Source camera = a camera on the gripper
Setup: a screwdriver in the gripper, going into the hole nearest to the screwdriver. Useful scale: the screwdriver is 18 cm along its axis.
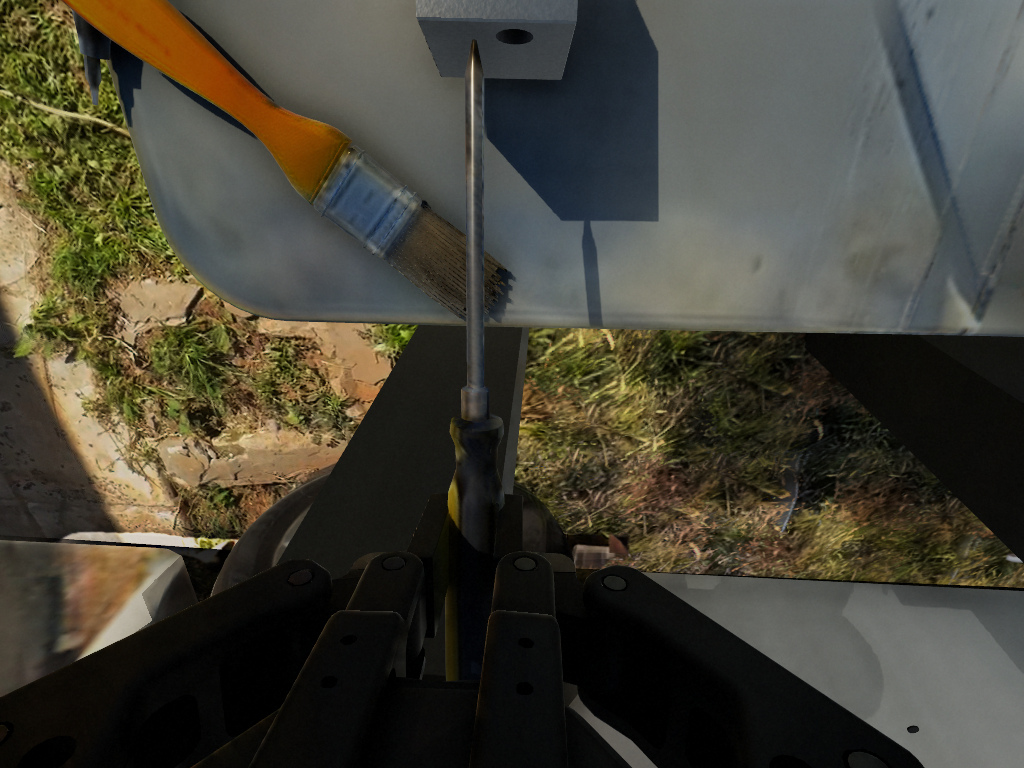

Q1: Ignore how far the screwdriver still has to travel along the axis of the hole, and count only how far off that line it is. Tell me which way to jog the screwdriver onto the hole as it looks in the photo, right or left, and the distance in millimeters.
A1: Right, 9.6 millimeters
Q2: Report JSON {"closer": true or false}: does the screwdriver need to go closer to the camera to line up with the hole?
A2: {"closer": false}
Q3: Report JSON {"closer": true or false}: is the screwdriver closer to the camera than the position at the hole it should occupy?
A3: {"closer": true}
